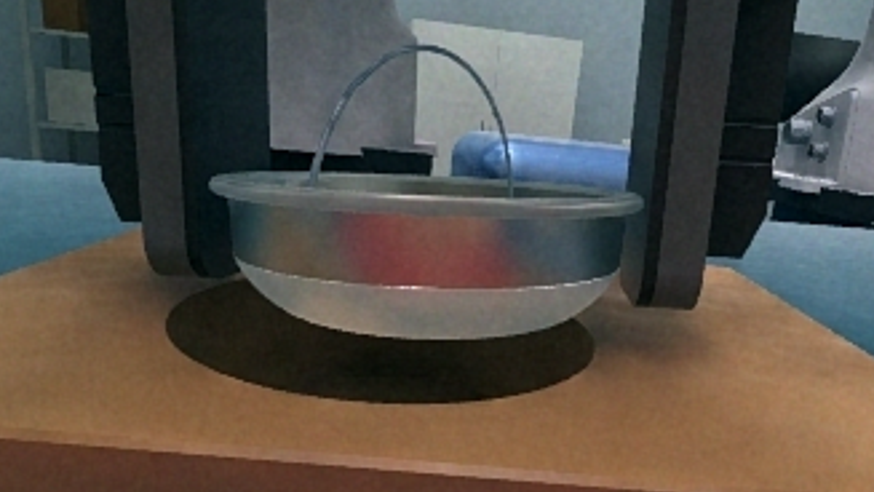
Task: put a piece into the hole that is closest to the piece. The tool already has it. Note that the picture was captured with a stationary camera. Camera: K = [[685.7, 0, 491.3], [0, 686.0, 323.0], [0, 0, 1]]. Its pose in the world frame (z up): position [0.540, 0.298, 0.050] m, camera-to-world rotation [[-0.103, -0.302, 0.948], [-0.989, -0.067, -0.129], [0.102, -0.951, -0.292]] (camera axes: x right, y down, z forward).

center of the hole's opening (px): (391, 319)
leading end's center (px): (429, 304)
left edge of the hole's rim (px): (177, 304)
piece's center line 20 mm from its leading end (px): (434, 144)
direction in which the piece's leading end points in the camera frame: [-0.05, 0.97, 0.24]
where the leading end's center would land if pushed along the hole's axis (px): (428, 319)
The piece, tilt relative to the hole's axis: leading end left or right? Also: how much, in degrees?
2.7° right
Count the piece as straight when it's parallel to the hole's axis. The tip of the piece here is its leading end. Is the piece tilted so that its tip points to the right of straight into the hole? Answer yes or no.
yes
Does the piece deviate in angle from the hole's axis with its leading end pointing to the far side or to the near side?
near side
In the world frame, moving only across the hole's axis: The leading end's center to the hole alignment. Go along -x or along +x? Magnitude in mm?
1 mm -x
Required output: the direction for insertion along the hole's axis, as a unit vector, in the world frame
[0.00, 0.00, -1.00]
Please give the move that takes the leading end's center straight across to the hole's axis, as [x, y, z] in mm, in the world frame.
[-1.0, 4.8, 0.0]
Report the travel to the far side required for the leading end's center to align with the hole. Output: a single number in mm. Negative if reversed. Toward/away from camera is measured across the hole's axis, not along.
-1
